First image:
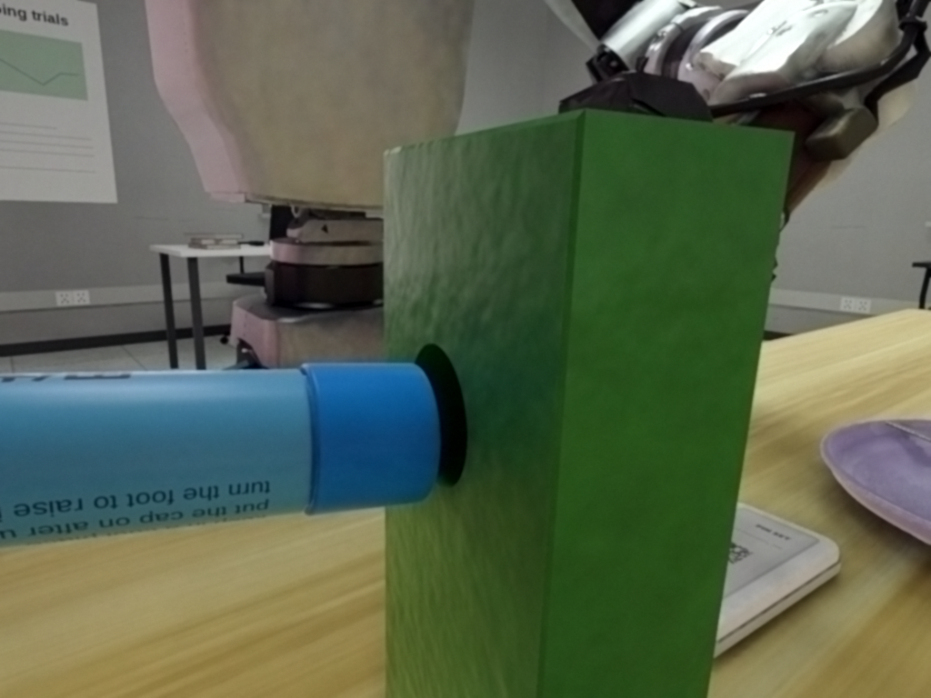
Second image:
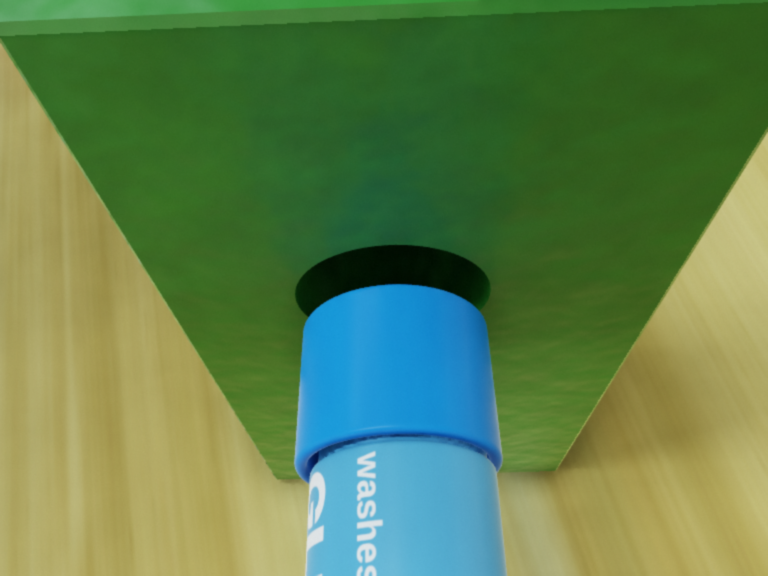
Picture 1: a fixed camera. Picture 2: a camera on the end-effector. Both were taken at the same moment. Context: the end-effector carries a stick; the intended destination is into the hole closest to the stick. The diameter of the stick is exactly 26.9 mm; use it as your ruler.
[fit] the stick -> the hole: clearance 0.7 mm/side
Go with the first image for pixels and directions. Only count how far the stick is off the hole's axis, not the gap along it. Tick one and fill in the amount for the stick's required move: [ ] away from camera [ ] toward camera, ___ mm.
Toward camera, 0.9 mm
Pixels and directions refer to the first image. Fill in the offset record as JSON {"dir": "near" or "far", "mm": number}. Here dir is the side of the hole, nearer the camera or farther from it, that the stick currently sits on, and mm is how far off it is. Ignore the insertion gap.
{"dir": "far", "mm": 0.9}
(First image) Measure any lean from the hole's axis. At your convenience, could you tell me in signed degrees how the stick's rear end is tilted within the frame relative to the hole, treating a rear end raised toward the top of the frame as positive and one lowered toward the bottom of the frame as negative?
+4°
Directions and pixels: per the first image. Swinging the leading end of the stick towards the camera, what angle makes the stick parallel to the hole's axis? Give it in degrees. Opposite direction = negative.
1
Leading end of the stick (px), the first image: (414, 431)
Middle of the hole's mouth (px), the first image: (436, 415)
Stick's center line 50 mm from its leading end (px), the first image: (108, 451)
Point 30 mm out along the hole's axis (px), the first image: (273, 436)
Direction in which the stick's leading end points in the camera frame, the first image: [0.90, 0.00, 0.43]
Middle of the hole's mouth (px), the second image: (392, 296)
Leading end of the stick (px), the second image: (394, 332)
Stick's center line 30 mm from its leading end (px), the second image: (400, 544)
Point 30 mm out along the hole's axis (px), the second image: (399, 507)
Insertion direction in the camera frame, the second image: [-0.02, -0.87, 0.49]
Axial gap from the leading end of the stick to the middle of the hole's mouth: 4.4 mm
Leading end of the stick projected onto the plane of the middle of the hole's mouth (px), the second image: (394, 305)
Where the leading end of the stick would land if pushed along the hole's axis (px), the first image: (436, 428)
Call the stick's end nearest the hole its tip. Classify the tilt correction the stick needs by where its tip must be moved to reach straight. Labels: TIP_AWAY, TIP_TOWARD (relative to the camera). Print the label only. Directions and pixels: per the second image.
TIP_TOWARD
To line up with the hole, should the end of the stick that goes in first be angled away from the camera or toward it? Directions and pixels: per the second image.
toward
